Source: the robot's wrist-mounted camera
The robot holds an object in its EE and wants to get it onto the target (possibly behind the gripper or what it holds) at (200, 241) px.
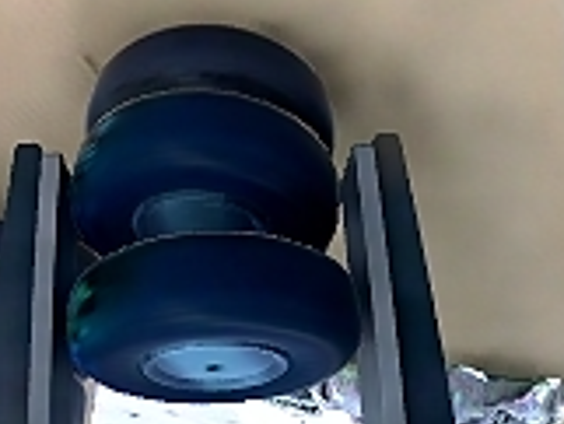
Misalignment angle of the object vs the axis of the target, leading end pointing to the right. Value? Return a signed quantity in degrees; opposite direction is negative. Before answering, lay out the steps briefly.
Leading end at (212, 286)
10 mm back along its center line: (214, 346)
If it were straight, that would be at (206, 344)
The difference has a component of 7.7 px to the right
At about 6.75 px/mm, that's 7.7 / 6.75 = 1.1 mm
Its back end leans asin(1.1 / 10) = 6° that way, so its leading end points to the left
Final answer: -6
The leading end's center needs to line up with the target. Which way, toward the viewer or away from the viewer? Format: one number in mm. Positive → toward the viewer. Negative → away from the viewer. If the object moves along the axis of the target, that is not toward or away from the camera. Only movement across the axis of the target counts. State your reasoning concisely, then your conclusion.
Leading end at (212, 286), target at (200, 241)
Gap along the axis ≈ 7.2 mm
Pushed straight on, it lands at (215, 247)
Its miss has a component of 4.8 px away from the viewer
Scale that way ≈ 3.29 px/mm
Offset = 4.8 / 3.29 = 1.5 mm
Final answer: 1.5
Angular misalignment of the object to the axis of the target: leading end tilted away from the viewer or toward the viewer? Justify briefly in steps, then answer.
Leading end at (212, 286)
10 mm back along its center line: (214, 346)
If it were straight, that would be at (206, 344)
The difference has a component of 2.0 px away from the viewer
At about 2.74 px/mm, that's 2.0 / 2.74 = 0.7 mm
Its back end leans asin(0.7 / 10) = 4° that way, so its leading end points toward the viewer
Final answer: toward
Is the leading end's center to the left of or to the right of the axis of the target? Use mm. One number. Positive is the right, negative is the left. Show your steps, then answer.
Leading end at (212, 286), target at (200, 241)
Gap along the axis ≈ 7.2 mm
Pushed straight on, it lands at (215, 247)
Its miss has a component of 15.7 px to the right
Scale that way ≈ 6.29 px/mm
Offset = 15.7 / 6.29 = 2.5 mm
Final answer: 2.5
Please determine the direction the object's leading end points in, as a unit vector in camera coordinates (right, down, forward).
[-0.05, -0.76, 0.65]
